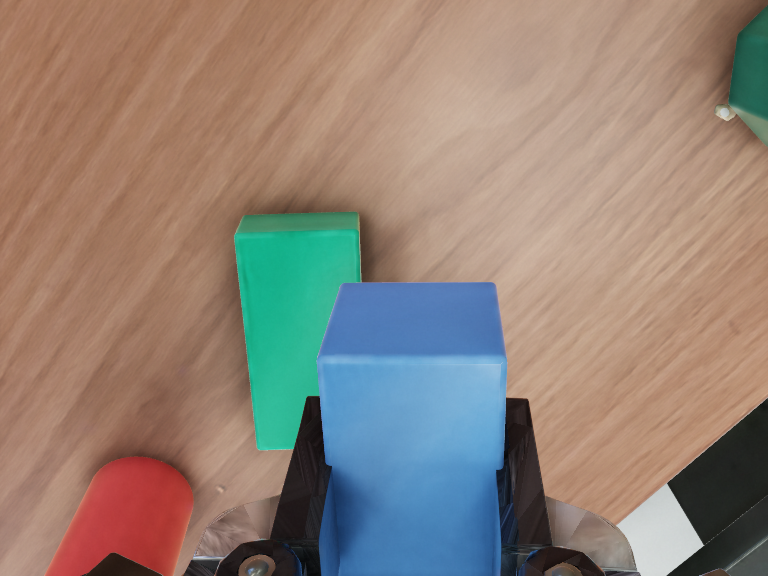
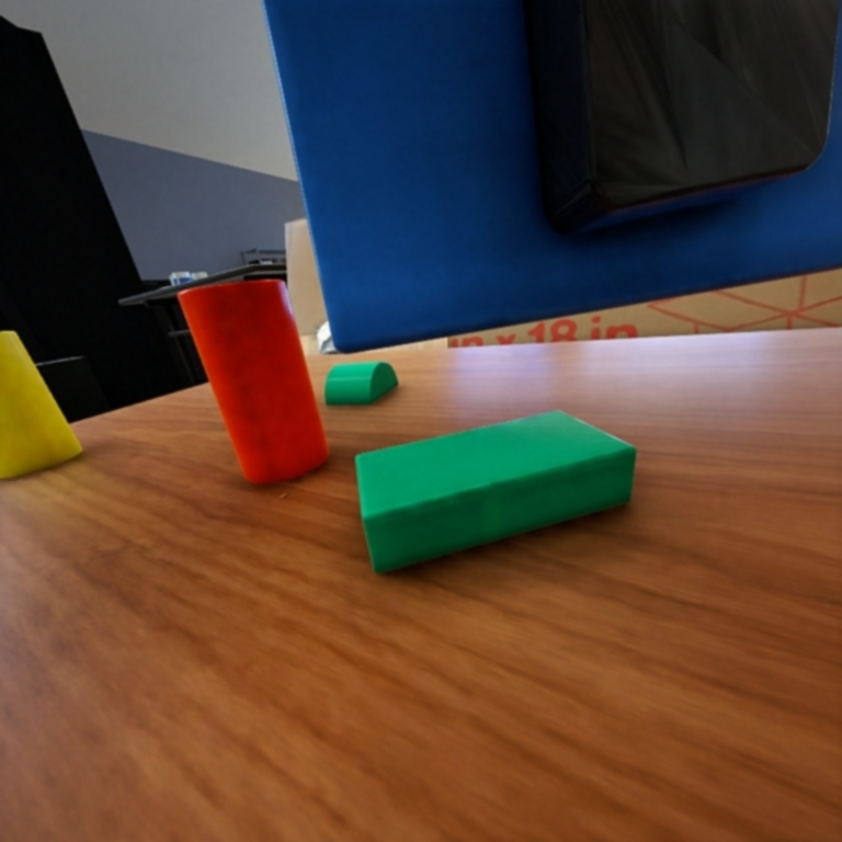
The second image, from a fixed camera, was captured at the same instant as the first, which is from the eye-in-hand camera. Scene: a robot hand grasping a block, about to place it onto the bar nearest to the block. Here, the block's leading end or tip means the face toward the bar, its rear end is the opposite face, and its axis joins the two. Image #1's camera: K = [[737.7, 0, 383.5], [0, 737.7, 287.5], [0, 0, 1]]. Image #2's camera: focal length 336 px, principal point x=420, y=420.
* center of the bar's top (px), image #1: x=304, y=349
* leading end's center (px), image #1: x=420, y=414
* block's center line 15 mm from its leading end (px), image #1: x=417, y=460
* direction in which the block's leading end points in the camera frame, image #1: [0.07, -0.42, 0.90]
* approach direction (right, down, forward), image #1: [-0.03, -0.42, 0.91]
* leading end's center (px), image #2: x=555, y=315
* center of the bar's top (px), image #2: x=482, y=450
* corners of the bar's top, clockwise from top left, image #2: x=353, y=454, x=559, y=408, x=641, y=447, x=360, y=518
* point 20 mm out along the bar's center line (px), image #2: x=476, y=369
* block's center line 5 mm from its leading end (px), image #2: x=553, y=276
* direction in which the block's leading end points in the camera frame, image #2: [0.16, 0.95, 0.26]
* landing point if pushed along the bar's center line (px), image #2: x=553, y=509
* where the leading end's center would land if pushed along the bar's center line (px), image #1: x=410, y=338
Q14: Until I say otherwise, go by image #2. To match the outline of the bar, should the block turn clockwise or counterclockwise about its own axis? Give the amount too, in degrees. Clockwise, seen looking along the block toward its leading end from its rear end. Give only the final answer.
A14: 1° clockwise
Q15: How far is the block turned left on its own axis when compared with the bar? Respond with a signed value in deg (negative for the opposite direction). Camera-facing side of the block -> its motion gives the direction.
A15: -1
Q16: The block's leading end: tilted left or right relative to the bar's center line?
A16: right
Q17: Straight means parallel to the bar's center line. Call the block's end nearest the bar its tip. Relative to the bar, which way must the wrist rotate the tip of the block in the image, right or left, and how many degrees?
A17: Left, 3 degrees
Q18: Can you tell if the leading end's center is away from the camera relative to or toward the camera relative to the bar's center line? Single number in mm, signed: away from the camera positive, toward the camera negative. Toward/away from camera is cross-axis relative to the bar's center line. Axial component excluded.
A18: -22.2
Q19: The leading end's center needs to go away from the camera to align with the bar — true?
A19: yes
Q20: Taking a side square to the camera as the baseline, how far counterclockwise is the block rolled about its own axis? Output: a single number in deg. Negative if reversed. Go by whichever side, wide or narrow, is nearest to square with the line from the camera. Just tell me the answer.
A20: 35
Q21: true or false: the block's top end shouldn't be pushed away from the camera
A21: true
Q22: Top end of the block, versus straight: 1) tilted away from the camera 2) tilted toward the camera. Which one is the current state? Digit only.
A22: 1
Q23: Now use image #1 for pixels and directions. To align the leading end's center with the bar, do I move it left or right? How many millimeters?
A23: 25.7 mm left
